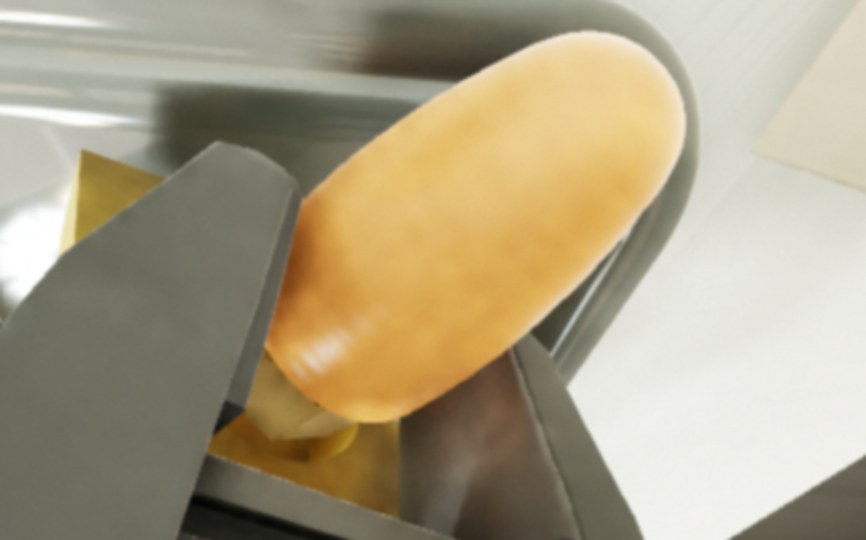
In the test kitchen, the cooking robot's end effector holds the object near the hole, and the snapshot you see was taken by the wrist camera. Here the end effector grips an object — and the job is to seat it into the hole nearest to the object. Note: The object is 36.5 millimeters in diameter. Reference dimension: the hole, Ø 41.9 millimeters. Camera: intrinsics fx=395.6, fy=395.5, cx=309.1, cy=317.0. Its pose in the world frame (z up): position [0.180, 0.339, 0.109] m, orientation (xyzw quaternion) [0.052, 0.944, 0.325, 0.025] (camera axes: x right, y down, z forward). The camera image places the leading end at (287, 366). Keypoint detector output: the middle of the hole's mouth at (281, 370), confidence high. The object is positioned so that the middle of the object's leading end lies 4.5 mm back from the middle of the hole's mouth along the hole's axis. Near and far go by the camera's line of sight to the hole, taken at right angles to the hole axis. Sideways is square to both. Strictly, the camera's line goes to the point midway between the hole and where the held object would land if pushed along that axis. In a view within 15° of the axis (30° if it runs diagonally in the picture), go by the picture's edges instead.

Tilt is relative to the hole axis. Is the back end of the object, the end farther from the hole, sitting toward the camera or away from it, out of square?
Toward the camera

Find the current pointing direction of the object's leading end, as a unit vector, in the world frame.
[0.61, 0.74, -0.26]
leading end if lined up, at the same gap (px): (291, 357)
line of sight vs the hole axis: 49°

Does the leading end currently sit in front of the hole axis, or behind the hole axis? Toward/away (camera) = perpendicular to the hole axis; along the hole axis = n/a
in front

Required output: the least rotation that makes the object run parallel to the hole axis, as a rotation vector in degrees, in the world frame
[12, -9, 1]
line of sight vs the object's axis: 38°
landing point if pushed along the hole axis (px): (277, 379)

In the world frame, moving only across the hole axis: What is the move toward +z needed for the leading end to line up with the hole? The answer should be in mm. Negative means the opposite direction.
-3.0

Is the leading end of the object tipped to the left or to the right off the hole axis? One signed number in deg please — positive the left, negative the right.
7

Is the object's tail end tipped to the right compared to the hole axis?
yes
